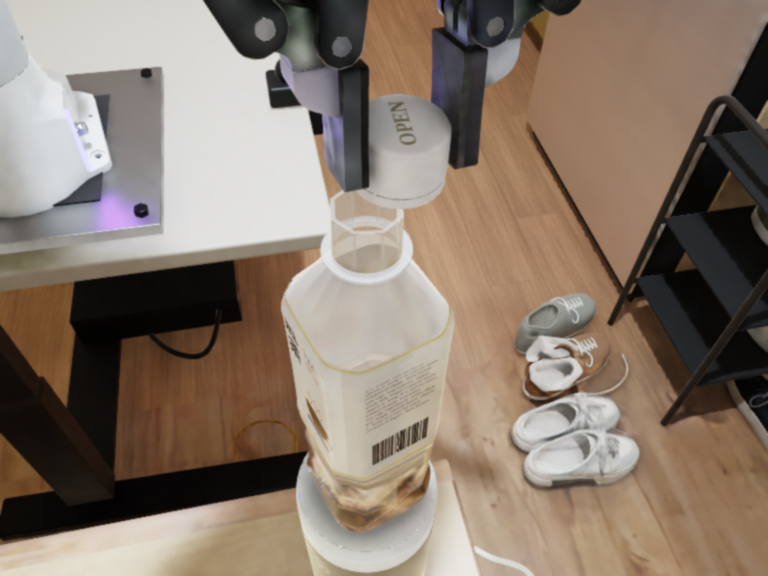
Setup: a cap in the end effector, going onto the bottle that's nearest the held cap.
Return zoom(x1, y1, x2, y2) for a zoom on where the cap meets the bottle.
zoom(260, 50, 490, 280)
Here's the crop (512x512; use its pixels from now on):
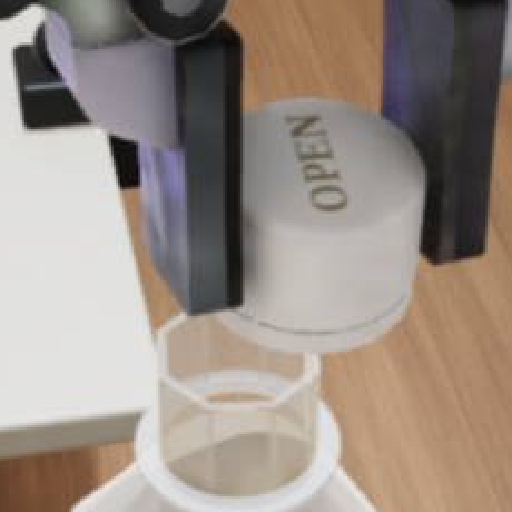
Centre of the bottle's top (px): [237, 350]
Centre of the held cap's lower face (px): [304, 278]
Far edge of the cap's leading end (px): [305, 206]
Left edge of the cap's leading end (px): [196, 272]
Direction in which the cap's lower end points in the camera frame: [-0.06, 0.60, 0.79]
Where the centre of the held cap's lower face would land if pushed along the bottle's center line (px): [302, 337]
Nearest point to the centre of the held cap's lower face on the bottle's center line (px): [237, 291]
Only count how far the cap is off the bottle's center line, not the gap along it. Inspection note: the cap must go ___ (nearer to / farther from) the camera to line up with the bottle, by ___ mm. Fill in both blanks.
Nearer to, 3 mm
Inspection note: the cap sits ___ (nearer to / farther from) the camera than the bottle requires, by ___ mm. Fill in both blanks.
Farther from, 3 mm
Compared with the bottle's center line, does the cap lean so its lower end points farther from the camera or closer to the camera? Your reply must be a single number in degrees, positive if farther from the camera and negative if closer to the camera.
2
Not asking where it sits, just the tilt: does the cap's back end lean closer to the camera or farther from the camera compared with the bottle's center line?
Closer
